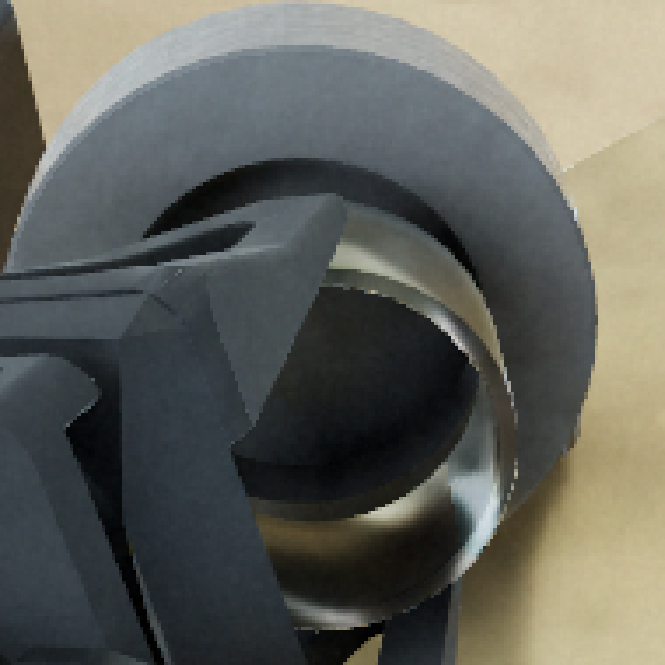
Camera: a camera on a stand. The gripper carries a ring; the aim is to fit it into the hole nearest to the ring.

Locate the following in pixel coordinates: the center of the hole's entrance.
[300, 335]

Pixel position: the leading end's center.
[315, 373]

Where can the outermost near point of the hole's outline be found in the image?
[301, 157]

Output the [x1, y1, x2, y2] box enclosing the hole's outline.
[113, 158, 487, 502]

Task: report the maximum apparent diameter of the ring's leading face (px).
371

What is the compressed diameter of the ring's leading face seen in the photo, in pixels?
340

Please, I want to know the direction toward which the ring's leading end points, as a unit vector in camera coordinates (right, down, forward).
[-0.07, -0.37, 0.93]

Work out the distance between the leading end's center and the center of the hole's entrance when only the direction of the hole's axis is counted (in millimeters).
11.7

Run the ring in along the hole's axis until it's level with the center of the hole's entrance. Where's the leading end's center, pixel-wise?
[315, 343]

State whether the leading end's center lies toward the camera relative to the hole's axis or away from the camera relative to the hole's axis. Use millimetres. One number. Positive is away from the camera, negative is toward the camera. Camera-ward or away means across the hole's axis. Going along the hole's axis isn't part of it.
1.2
